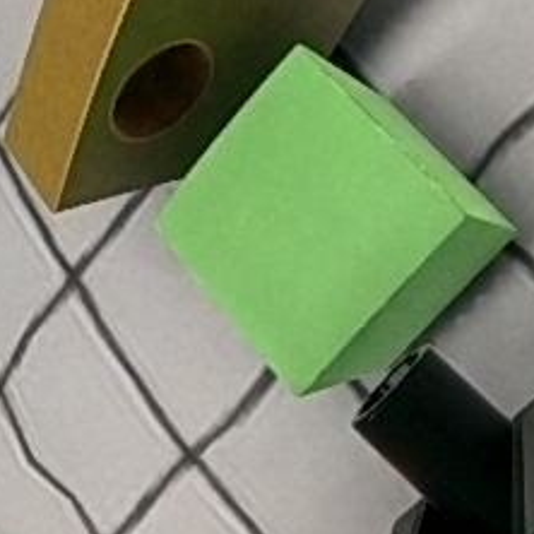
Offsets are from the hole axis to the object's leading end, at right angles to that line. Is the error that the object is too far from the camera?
No
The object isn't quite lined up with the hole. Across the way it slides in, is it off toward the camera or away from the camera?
toward
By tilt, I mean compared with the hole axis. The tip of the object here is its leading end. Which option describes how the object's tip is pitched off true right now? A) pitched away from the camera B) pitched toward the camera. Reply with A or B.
B
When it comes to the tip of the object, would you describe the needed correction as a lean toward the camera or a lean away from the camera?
Away
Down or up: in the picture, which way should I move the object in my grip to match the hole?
up
